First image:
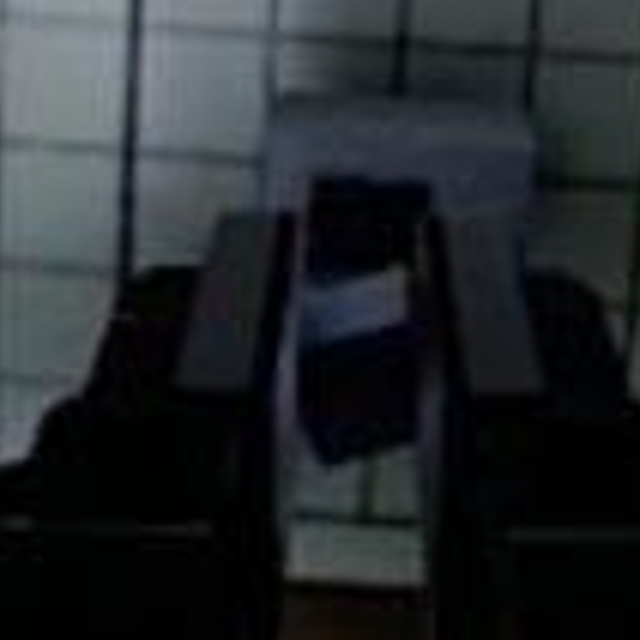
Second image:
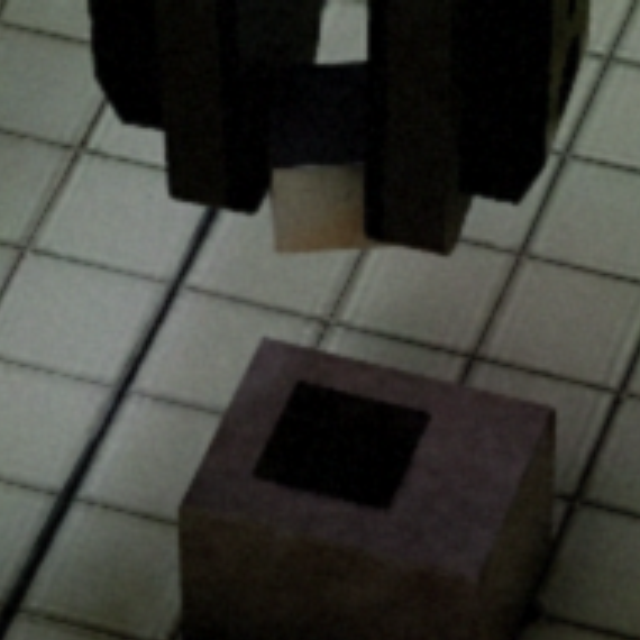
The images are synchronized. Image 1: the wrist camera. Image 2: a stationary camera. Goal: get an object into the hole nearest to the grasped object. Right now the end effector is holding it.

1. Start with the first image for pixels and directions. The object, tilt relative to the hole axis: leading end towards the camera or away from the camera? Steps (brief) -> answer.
If it were straight, the object would be seen about 20° from end-on
It's seen about 25° from end-on
Its tail end leans 25 - 20 = 5° away from the camera, so its leading end points towards the camera
Final answer: towards

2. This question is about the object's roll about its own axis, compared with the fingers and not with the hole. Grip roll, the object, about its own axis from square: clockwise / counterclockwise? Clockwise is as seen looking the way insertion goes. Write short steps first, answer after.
Across its leading end, its midline runs from (301, 359) to (424, 320)
Square in the fingers, that would run from (298, 339) to (428, 340)
So it's rolled about 20° counterclockwise
Final answer: counterclockwise

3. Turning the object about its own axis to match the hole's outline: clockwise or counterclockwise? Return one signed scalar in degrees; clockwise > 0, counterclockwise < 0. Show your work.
Across its leading end, its midline runs from (301, 359) to (424, 320)
Matched to the hole, that would run from (298, 335) to (427, 343)
So it's rolled about 23° counterclockwise
Final answer: +23
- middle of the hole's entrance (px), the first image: (368, 236)
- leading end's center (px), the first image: (363, 339)
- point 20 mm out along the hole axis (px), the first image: (366, 302)
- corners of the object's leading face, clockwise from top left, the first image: (280, 304), (404, 264), (444, 374), (323, 412)
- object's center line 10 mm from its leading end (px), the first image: (363, 392)
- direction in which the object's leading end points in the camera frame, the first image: [0.01, -0.28, 0.96]
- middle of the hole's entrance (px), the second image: (341, 444)
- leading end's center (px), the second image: (338, 199)
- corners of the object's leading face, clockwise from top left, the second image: (265, 153), (401, 145), (412, 246), (274, 255)
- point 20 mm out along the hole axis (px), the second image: (341, 277)
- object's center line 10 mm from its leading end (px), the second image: (337, 117)
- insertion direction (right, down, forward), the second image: [-0.01, 0.69, 0.73]
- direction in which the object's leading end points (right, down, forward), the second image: [-0.01, 0.62, 0.79]
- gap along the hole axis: 29.1 mm
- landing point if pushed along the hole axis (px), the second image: (339, 446)
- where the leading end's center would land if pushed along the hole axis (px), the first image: (366, 238)
